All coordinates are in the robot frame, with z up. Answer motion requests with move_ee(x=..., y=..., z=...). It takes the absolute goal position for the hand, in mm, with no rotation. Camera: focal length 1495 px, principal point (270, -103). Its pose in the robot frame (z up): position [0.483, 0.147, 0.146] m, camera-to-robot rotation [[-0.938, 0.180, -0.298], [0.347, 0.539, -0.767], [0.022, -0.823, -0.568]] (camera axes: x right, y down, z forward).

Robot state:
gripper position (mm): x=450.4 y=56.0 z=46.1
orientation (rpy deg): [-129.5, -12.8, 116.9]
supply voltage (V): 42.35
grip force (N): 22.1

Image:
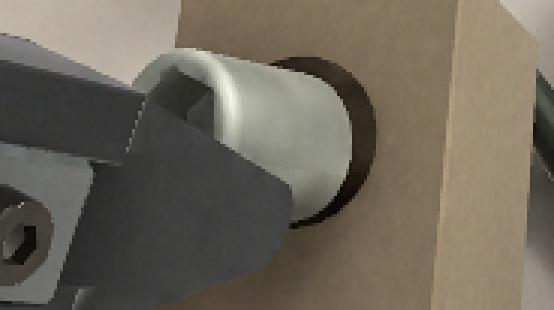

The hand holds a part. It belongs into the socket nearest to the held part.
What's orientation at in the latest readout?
[-129.5, -12.8, 116.9]
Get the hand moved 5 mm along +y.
move_ee(x=450.4, y=61.0, z=46.1)
